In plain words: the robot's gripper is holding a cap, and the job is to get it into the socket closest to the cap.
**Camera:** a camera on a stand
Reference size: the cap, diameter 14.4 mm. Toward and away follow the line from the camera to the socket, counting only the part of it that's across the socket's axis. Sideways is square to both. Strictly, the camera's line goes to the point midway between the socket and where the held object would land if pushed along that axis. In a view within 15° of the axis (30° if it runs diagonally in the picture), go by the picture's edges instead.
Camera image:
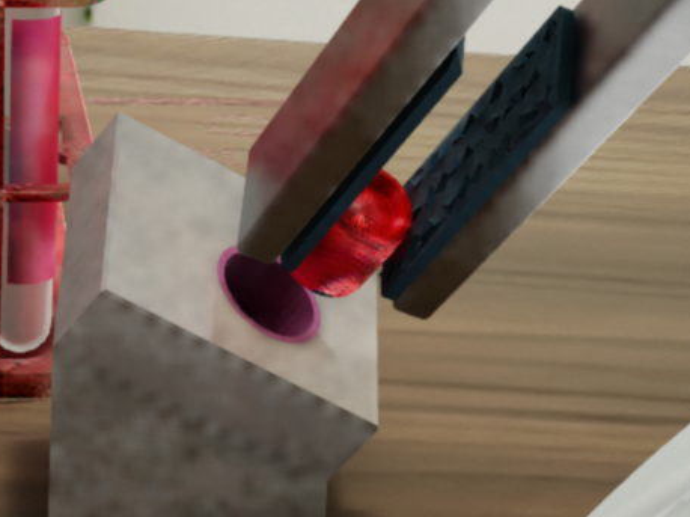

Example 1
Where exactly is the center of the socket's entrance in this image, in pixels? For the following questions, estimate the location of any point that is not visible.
(269, 293)

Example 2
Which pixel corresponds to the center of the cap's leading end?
(323, 255)

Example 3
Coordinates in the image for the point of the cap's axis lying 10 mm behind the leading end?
(352, 223)

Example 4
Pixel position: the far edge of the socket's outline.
(289, 271)

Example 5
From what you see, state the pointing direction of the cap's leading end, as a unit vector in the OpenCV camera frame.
[-0.45, 0.48, 0.75]

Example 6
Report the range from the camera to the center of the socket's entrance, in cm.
47.2 cm

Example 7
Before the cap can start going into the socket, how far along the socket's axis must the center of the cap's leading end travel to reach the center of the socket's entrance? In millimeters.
14.0 mm

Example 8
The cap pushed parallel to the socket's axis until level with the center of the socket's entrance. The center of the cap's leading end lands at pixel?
(270, 312)

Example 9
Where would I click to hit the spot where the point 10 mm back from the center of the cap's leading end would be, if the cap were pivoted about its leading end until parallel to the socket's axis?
(361, 213)

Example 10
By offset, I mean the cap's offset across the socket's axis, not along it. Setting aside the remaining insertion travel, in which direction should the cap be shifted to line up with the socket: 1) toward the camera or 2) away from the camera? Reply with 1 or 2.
2

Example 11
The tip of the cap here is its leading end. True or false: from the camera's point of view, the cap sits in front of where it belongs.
True

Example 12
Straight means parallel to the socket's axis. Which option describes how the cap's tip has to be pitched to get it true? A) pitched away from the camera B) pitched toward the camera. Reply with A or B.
B

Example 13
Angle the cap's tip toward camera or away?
toward
